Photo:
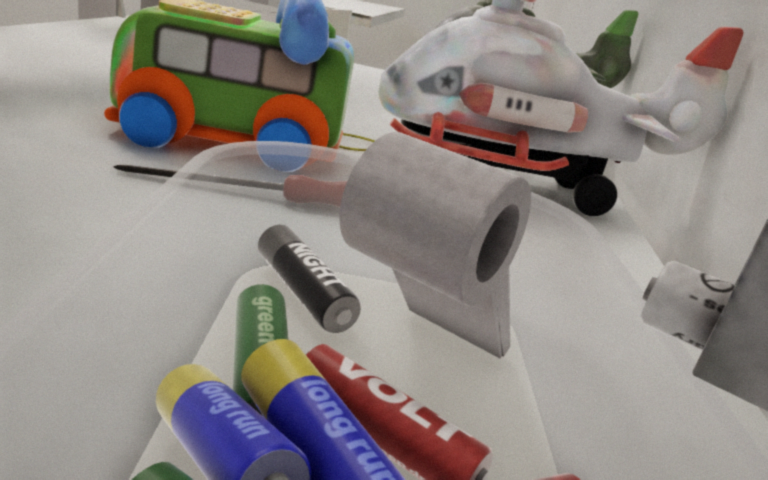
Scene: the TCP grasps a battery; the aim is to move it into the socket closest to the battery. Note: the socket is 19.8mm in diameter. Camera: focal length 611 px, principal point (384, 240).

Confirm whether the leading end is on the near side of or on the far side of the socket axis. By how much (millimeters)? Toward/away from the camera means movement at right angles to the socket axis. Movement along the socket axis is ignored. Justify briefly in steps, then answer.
Leading end at (647, 287), socket at (498, 243)
Gap along the axis ≈ 33.7 mm
Pushed straight in, it lands at (499, 225)
Its miss has a component of 6.4 px to the near side
Scale that way ≈ 1.41 px/mm
Offset = 6.4 / 1.41 = 4.5 mm
Answer: Near side, 4.5 mm
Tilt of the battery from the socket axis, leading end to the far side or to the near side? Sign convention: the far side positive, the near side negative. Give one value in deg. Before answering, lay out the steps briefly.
If it were straight, the battery would be seen about 85° from end-on
It's seen about 85° from end-on
Its tail end leans 85 - 85 = 0°
Answer: 0
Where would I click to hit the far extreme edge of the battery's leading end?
(650, 289)
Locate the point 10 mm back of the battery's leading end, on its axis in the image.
(699, 310)
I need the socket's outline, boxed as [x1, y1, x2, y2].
[476, 204, 519, 282]
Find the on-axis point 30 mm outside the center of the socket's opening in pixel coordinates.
(624, 298)
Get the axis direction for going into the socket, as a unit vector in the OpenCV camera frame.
[-0.79, -0.38, 0.47]
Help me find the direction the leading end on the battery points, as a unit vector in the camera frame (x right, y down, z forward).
[-0.79, -0.39, 0.47]
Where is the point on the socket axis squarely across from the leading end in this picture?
(641, 306)
